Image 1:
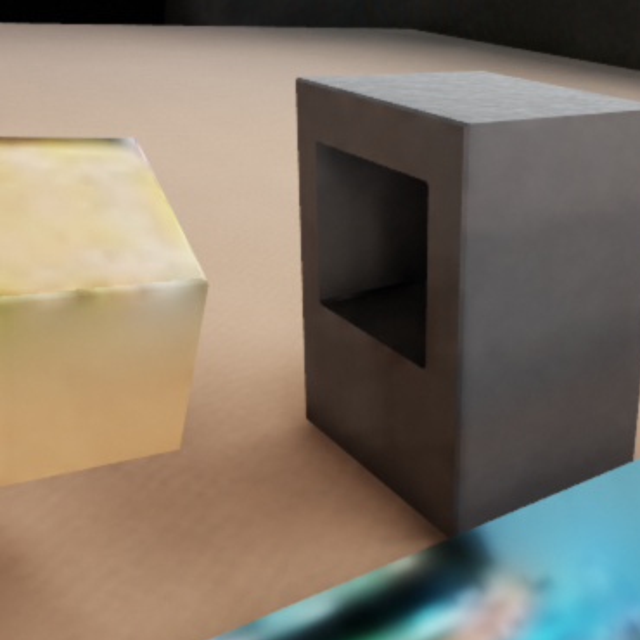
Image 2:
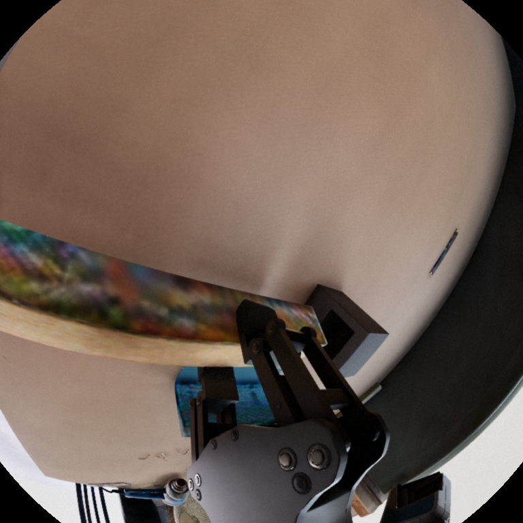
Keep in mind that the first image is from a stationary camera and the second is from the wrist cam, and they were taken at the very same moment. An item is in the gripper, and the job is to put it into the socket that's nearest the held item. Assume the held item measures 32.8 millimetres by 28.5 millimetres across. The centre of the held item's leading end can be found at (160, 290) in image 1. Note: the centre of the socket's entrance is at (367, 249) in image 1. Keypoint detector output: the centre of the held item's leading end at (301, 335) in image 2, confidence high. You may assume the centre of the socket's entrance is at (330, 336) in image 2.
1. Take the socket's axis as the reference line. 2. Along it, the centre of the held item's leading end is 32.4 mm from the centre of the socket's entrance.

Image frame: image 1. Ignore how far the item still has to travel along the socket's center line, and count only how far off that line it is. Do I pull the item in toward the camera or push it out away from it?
Push it out away from the camera, 1.1 mm.
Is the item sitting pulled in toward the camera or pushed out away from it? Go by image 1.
Pulled in toward the camera, 1.1 mm.
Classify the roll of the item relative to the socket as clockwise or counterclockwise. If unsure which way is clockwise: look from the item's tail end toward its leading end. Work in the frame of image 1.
Clockwise
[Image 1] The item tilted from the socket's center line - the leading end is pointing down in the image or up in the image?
Down
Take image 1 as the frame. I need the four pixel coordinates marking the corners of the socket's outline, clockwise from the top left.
(315, 140), (428, 182), (425, 370), (319, 303)
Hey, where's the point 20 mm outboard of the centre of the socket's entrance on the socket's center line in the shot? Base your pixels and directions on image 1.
(245, 271)
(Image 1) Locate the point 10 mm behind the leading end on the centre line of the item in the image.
(78, 298)
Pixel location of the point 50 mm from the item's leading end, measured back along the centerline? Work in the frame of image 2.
(242, 332)
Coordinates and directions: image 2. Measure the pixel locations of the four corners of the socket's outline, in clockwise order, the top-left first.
(331, 308), (354, 332), (328, 364), (308, 339)
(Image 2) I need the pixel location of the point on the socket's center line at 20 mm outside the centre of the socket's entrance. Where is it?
(313, 335)
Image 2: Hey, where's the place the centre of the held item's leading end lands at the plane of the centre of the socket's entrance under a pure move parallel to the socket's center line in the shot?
(329, 337)
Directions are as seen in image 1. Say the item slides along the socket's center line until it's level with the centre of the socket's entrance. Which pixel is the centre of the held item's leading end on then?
(371, 252)
